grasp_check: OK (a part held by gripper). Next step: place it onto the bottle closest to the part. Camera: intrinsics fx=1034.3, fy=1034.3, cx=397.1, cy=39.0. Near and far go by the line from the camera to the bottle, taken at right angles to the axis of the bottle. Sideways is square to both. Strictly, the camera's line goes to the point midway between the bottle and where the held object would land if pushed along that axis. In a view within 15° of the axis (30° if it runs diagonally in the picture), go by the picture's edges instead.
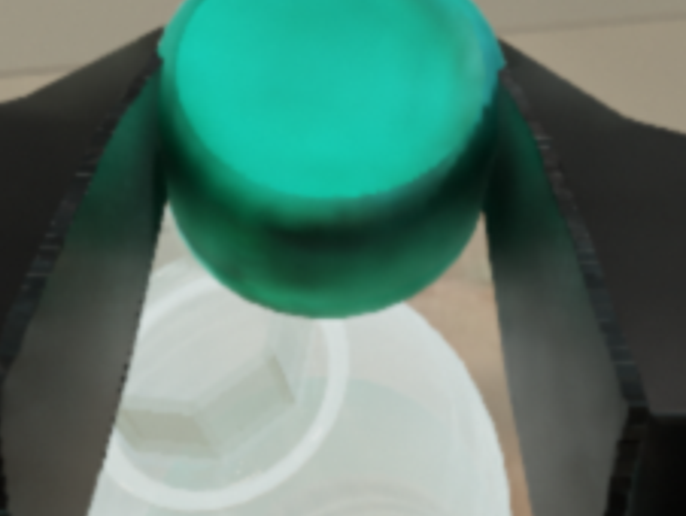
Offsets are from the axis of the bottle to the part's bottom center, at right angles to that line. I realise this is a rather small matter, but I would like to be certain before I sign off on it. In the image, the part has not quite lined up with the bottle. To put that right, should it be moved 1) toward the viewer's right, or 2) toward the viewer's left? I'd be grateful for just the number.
2
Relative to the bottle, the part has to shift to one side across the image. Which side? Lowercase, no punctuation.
left
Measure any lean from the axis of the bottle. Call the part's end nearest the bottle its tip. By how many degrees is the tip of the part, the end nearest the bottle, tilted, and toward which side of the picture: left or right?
7° to the left
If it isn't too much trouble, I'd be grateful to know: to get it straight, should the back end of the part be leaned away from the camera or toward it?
Away
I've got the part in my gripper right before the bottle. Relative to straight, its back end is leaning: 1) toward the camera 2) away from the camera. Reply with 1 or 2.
1
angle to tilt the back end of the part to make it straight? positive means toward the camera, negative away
-9°
